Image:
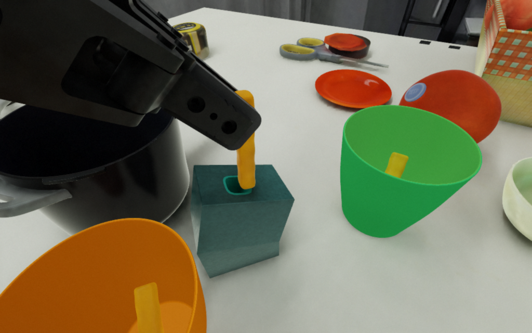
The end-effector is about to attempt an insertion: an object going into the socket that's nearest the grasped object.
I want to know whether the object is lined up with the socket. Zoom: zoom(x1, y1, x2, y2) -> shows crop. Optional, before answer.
zoom(180, 120, 280, 220)
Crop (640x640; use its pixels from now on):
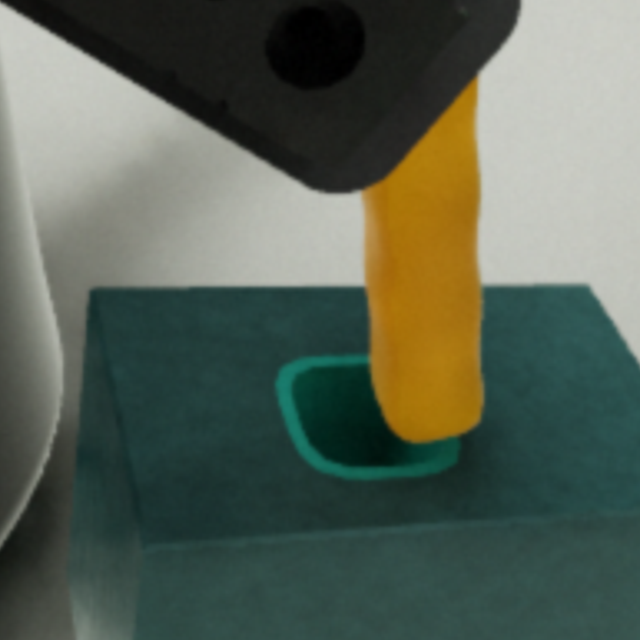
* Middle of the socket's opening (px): (367, 413)
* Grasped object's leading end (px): (427, 407)
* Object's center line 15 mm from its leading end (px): (422, 277)
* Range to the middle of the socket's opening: 14.7 cm
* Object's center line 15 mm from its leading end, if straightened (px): (457, 272)
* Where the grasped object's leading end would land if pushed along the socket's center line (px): (423, 428)
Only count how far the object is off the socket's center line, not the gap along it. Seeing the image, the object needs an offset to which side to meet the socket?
The left
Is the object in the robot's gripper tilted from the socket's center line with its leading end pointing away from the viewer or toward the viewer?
Away
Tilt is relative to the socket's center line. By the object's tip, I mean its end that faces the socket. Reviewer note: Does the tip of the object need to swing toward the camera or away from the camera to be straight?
The tip needs to swing 5° toward the camera.
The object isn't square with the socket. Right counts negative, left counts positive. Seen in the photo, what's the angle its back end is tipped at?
11°
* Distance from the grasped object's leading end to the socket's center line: 5.4 mm
